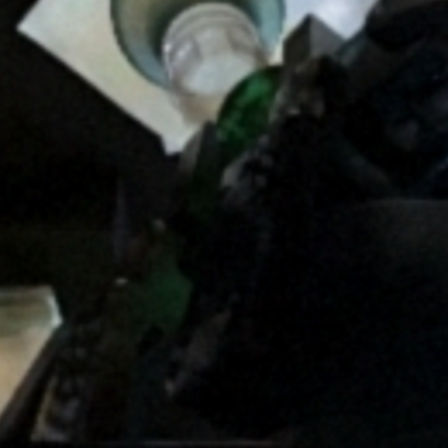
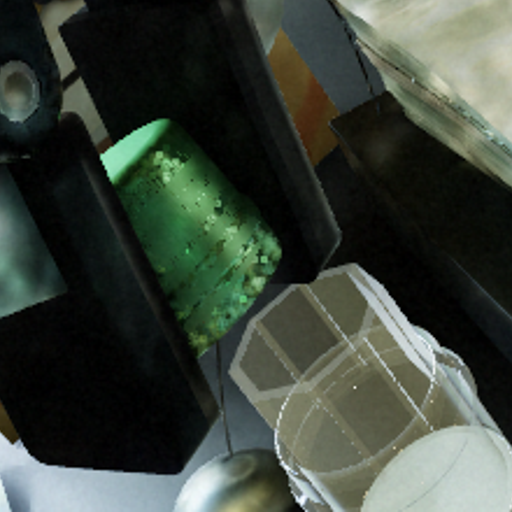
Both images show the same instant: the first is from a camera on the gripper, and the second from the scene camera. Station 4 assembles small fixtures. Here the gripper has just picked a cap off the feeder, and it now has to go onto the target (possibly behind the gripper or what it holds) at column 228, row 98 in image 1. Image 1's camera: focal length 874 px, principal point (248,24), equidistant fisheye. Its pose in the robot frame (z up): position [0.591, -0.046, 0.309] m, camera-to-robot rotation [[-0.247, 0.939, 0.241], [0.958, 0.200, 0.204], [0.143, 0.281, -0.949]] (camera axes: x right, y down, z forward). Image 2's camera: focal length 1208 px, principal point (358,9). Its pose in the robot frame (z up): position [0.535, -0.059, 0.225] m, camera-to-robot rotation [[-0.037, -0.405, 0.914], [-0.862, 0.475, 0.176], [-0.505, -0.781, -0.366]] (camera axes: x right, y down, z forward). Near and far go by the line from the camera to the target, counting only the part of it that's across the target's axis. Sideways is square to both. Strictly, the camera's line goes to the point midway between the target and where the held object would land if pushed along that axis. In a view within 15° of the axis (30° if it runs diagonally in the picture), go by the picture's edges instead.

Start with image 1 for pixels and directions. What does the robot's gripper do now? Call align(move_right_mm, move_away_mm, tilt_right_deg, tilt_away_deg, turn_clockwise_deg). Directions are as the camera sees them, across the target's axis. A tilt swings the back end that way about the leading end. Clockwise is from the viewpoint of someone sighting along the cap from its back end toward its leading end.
align(-7.9, -4.0, 0, -13, 0)
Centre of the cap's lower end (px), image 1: (280,117)
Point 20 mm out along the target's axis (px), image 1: (242,139)
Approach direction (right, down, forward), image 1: [-0.14, -0.28, 0.95]
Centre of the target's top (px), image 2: (304,330)
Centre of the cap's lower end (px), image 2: (197,316)
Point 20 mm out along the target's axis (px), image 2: (209,205)
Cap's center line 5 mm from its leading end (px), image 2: (168,284)
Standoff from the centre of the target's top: 8.9 mm
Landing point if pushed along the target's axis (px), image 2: (240,369)
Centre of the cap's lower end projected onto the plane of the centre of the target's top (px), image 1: (272,100)
